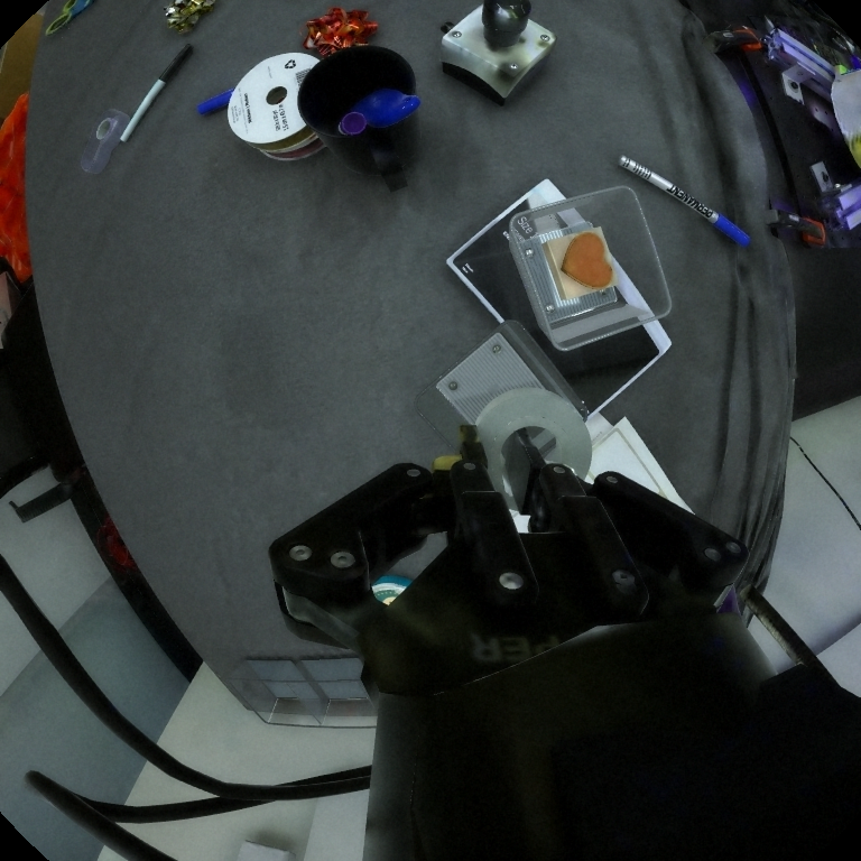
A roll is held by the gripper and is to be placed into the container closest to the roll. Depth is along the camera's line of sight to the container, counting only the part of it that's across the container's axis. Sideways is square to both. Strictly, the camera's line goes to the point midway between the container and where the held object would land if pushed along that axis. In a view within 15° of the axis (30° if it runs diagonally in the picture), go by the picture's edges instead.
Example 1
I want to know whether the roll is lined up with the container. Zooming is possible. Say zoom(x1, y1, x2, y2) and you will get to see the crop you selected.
zoom(290, 220, 650, 580)
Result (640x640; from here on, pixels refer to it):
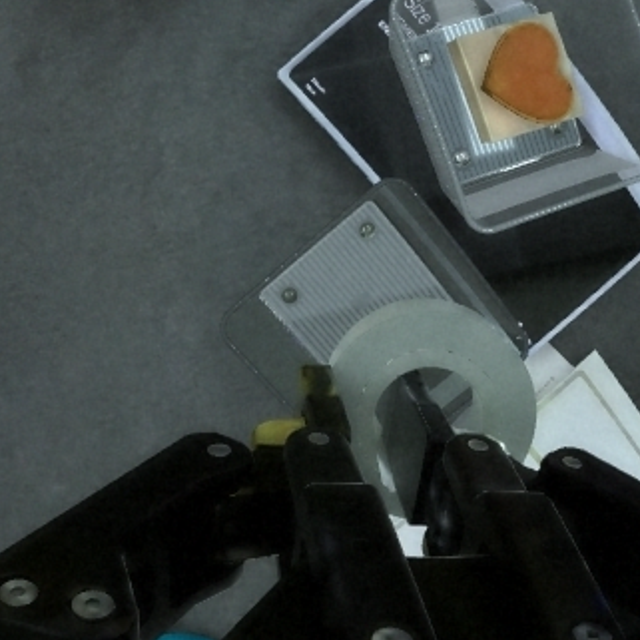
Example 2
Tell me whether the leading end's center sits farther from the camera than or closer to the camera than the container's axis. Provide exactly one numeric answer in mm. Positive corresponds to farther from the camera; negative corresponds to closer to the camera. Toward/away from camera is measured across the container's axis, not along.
-12
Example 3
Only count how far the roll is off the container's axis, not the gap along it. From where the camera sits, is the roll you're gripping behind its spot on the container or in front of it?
In front
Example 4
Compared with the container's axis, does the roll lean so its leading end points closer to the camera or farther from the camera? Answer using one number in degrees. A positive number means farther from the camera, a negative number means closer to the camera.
+5
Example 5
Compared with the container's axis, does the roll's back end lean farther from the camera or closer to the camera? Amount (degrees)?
5° closer
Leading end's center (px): [422, 397]
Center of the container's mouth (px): [379, 338]
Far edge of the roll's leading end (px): [462, 480]
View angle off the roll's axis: 18°
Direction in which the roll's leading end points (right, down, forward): [0.15, -0.27, 0.95]
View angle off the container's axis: 17°
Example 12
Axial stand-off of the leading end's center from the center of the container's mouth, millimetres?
Can't tell exactly at this size: about 80 to 110 mm. A closer look would settle it.
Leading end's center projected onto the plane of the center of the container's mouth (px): [374, 309]
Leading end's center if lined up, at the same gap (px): [429, 440]
